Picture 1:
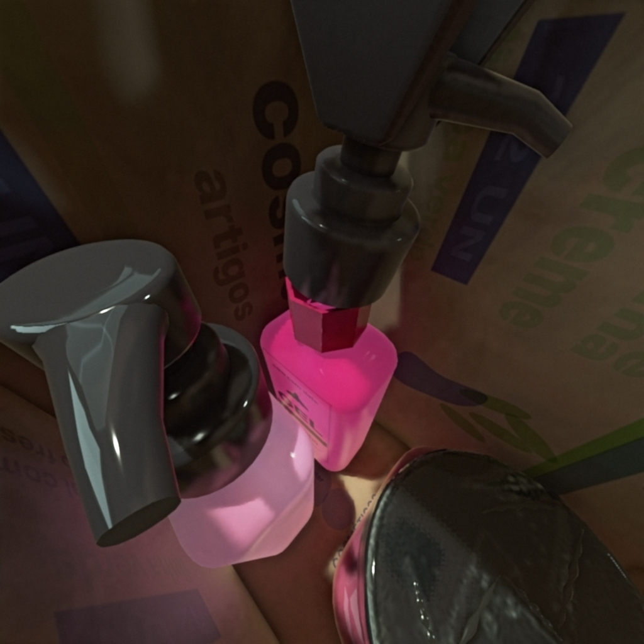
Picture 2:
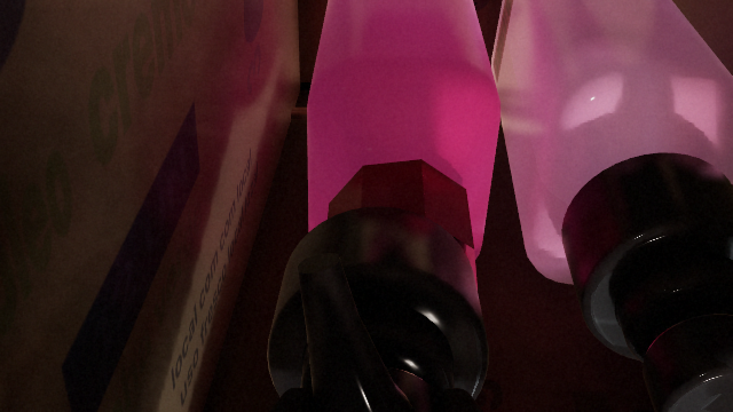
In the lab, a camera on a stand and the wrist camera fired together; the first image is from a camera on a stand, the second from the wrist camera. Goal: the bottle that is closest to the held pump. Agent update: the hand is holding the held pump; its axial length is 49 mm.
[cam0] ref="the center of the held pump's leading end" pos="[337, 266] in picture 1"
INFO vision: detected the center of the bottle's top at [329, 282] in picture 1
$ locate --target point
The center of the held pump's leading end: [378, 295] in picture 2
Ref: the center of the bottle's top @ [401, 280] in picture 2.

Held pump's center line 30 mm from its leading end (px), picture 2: [377, 396]
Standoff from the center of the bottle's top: 4 mm
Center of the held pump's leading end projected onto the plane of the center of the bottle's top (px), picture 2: [378, 281]

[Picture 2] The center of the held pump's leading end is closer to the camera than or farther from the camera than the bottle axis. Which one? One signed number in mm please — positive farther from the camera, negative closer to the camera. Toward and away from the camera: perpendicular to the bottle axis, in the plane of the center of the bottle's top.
0

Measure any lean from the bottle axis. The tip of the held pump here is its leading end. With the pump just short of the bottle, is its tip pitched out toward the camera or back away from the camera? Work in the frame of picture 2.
Back away from the camera

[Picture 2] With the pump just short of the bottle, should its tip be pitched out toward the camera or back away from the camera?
Out toward the camera
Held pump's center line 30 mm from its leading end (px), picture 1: [366, 166]
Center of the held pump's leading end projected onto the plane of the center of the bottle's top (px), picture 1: [336, 276]

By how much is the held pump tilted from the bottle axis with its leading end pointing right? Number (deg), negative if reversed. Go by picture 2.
0
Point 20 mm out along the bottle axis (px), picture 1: [332, 222]
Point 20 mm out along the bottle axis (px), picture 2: [402, 360]

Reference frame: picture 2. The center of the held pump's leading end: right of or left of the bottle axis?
Left

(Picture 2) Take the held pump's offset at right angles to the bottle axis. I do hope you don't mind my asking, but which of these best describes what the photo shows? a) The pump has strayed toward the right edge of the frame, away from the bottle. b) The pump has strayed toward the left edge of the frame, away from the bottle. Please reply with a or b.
b
